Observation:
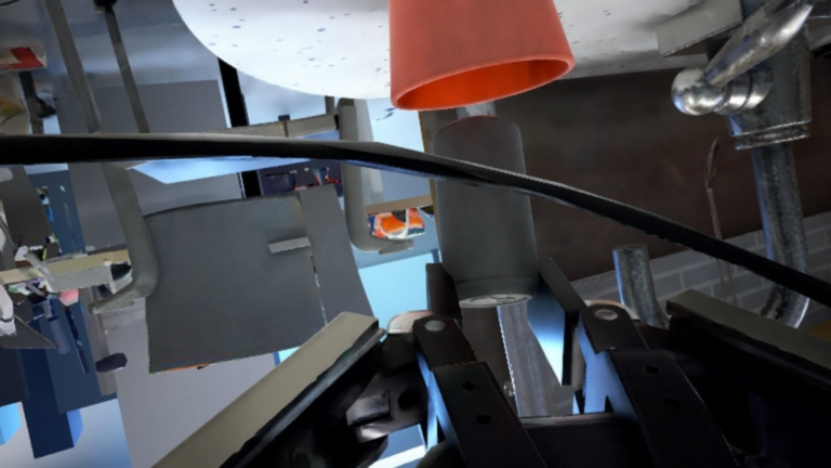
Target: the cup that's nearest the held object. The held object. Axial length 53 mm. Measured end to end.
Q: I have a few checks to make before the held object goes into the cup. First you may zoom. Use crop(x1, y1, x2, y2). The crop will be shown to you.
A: crop(220, 0, 640, 420)
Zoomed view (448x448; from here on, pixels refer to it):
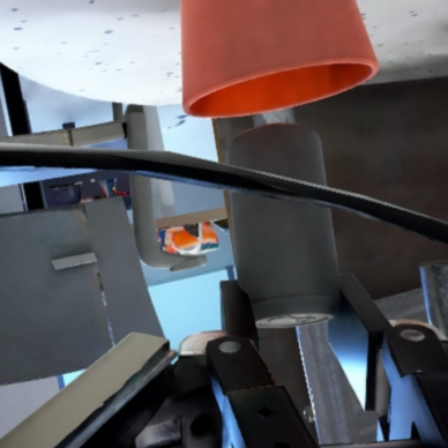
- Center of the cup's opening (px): (279, 93)
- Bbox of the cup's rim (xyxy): [190, 63, 372, 116]
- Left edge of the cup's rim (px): (190, 112)
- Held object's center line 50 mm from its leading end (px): (291, 309)
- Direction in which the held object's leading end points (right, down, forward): [-0.07, -0.96, 0.28]
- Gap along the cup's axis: 13.6 mm
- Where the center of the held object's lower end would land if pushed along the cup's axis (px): (263, 96)

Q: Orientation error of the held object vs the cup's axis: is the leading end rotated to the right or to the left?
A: Right

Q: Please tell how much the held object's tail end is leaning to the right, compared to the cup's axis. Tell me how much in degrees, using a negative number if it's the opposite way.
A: -3

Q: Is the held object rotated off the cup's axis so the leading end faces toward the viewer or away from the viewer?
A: Away

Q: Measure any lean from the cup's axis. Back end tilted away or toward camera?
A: toward
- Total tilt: 20 degrees
